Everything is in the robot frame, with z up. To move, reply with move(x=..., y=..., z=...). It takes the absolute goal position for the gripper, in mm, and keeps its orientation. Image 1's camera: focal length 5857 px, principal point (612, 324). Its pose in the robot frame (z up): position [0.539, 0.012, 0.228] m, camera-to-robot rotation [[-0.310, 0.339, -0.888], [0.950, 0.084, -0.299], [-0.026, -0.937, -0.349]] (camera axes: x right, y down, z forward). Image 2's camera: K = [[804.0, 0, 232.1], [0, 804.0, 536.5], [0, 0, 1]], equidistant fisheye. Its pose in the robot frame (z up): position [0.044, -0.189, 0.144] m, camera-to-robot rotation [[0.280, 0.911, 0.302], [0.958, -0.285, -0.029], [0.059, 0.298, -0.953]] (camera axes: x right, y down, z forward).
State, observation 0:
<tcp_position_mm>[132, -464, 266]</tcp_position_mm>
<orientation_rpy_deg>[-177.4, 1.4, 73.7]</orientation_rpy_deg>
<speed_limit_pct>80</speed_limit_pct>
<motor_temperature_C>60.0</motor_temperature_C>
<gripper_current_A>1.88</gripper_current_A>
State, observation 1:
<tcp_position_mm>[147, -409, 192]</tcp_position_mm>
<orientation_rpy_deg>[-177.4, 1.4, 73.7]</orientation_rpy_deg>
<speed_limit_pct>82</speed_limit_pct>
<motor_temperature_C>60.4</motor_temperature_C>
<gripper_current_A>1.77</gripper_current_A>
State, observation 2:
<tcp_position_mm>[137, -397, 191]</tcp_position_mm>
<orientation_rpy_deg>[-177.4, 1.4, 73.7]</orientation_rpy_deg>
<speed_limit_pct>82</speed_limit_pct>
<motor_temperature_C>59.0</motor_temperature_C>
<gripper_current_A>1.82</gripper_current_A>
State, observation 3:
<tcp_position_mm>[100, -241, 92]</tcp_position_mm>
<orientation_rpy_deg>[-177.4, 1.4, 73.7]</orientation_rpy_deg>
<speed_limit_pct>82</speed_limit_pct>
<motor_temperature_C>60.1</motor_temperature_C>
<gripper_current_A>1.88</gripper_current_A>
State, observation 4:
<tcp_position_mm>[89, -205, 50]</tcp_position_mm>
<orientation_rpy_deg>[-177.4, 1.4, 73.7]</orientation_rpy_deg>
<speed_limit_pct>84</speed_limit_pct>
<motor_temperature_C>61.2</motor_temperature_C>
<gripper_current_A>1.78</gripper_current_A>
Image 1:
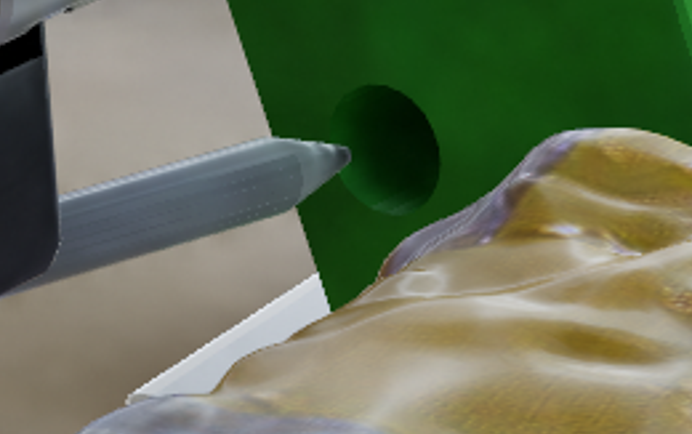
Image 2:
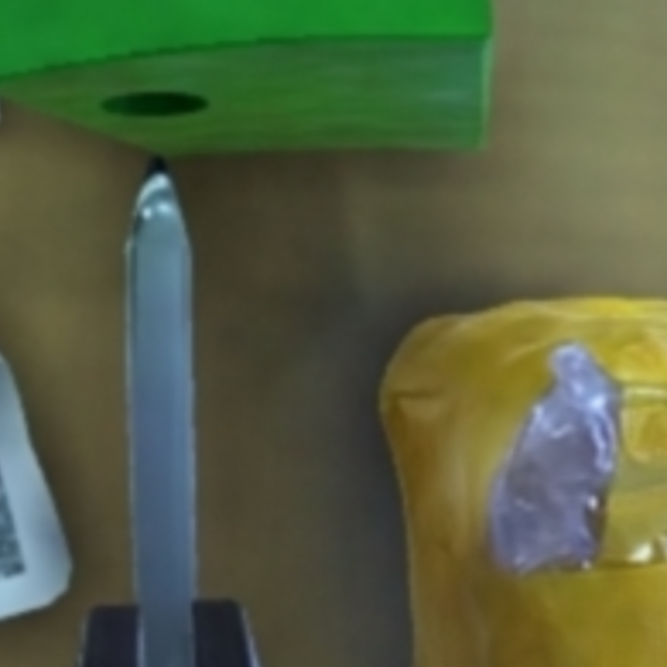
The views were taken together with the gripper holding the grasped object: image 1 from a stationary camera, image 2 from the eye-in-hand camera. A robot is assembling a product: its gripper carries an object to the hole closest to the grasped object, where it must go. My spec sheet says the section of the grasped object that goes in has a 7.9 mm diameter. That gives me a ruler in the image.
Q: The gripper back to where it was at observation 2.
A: move(x=137, y=-397, z=191)
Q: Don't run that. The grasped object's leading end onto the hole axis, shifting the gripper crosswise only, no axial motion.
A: move(x=89, y=-205, z=48)
